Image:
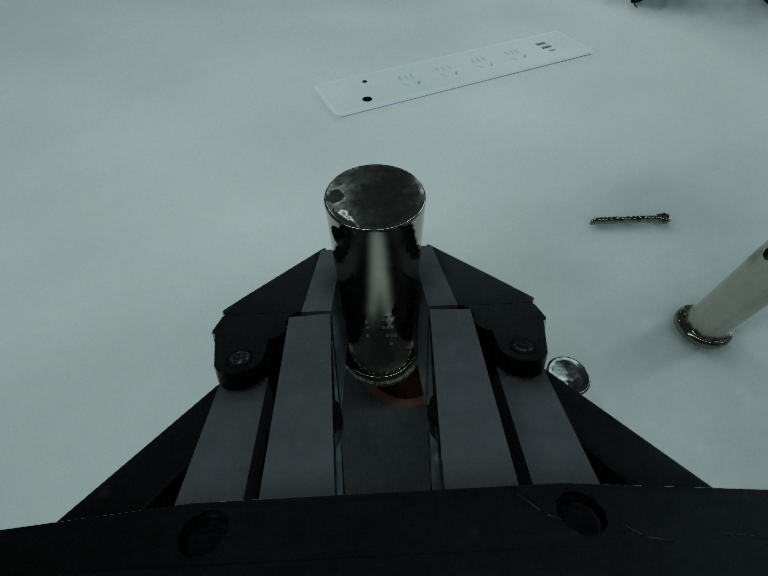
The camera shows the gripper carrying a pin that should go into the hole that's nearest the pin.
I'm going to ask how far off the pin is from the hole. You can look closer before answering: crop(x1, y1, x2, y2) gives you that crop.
crop(170, 80, 520, 430)
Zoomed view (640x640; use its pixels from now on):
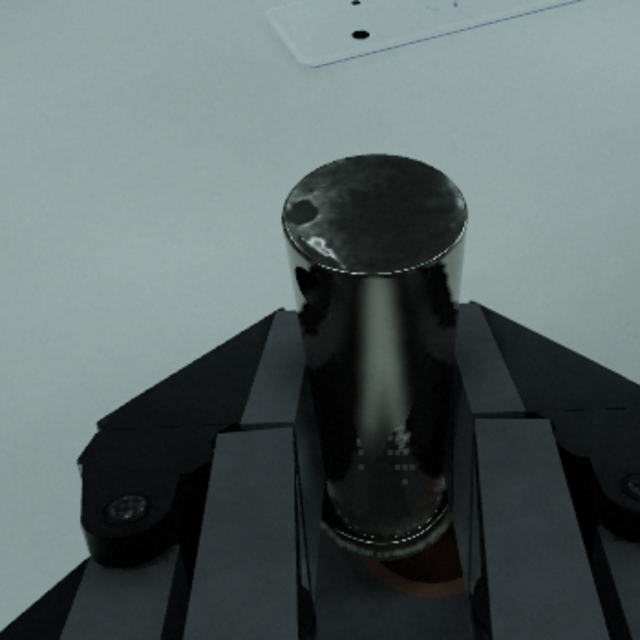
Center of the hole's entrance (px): (430, 516)
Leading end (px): (385, 494)
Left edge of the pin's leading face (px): (313, 492)
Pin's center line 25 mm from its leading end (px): (382, 417)
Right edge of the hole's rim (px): (499, 518)
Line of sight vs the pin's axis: 27°
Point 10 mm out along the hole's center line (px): (431, 492)
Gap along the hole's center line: 14.7 mm
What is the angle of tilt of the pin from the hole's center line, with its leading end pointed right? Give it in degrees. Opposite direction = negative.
0
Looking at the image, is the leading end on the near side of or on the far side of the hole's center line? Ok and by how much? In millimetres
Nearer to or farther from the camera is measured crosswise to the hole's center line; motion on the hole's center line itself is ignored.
3.3 mm to the near side
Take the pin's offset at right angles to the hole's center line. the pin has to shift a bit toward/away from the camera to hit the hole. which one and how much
away, 3.3 mm
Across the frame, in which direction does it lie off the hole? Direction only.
left
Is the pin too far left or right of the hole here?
left
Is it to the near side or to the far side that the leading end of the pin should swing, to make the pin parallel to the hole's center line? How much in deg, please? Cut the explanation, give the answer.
0°
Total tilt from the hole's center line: 0°
